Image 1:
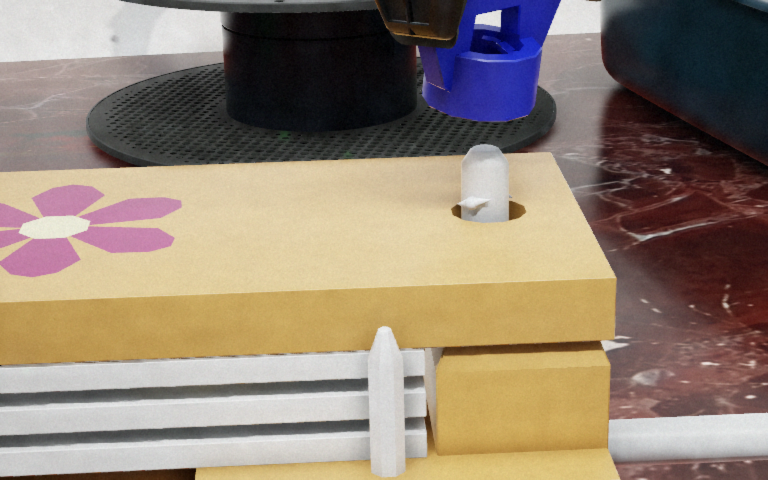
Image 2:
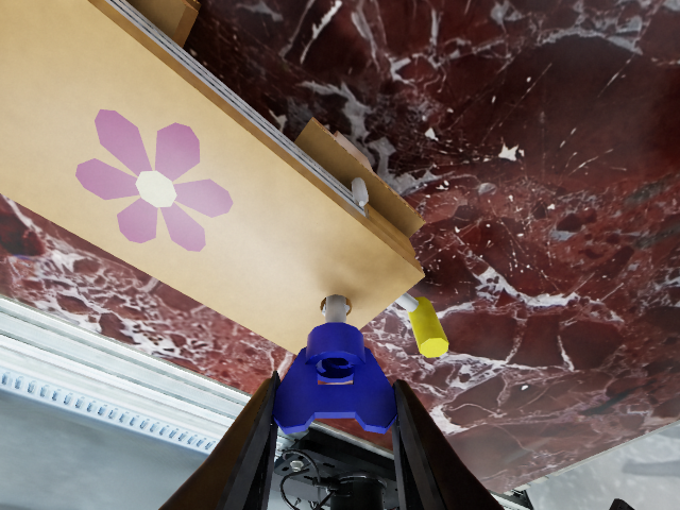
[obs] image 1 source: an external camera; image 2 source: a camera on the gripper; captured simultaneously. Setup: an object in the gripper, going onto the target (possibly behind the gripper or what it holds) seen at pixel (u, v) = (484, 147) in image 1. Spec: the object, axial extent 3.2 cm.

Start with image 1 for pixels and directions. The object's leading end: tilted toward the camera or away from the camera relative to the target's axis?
away
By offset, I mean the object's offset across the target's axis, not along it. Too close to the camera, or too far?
Too far.
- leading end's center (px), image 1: [478, 102]
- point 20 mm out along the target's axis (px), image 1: [484, 45]
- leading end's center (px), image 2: [335, 338]
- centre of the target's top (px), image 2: [335, 325]
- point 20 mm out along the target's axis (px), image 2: [334, 366]
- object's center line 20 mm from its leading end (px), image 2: [335, 390]
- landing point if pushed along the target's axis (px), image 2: [335, 322]
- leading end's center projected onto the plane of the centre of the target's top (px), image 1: [478, 145]
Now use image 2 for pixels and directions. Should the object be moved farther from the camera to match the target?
Yes
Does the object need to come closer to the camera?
No.
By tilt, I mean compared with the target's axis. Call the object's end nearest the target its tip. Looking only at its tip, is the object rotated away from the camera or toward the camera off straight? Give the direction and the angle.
Toward the camera, 9°
